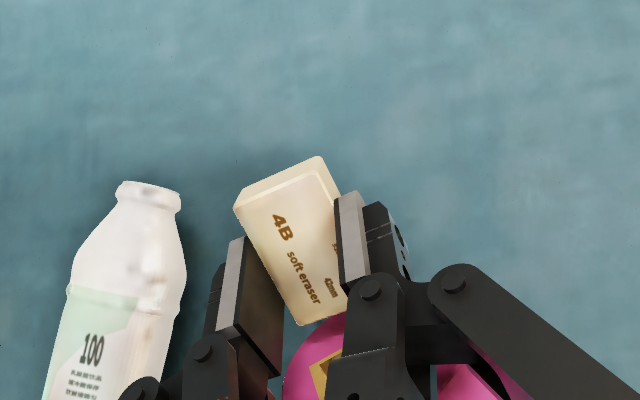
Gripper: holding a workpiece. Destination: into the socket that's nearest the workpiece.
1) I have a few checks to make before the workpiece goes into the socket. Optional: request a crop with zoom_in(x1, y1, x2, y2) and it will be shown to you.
zoom_in(210, 80, 530, 400)
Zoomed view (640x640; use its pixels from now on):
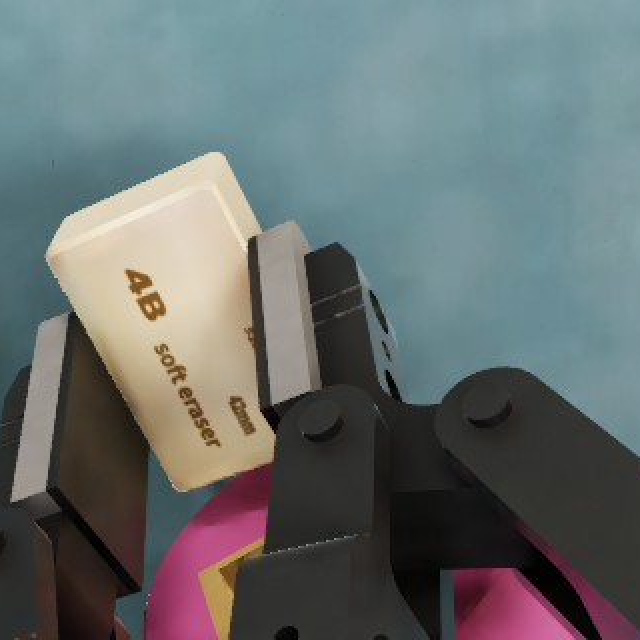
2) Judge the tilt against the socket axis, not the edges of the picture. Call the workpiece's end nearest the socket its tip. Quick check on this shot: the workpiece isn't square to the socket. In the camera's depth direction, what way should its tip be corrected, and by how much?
Away from the camera, 5.0°
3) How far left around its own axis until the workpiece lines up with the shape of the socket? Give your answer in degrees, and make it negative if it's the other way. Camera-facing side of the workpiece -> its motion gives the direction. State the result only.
-16.0
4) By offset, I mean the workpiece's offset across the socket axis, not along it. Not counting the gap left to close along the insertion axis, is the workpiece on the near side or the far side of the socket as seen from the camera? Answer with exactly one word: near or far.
far
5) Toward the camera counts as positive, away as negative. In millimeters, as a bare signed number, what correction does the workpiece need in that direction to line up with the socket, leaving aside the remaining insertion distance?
20.0
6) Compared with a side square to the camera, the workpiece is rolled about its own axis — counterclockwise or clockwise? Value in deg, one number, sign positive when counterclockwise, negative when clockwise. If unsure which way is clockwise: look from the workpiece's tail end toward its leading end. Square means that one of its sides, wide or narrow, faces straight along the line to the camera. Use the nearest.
-17.9
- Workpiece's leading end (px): (263, 448)
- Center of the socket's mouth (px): (320, 548)
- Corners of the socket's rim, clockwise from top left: (218, 569), (394, 470), (430, 526), (240, 633)
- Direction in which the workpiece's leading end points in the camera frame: [0.44, 0.84, 0.31]
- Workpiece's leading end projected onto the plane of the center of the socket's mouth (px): (280, 478)
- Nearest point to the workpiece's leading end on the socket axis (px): (301, 516)
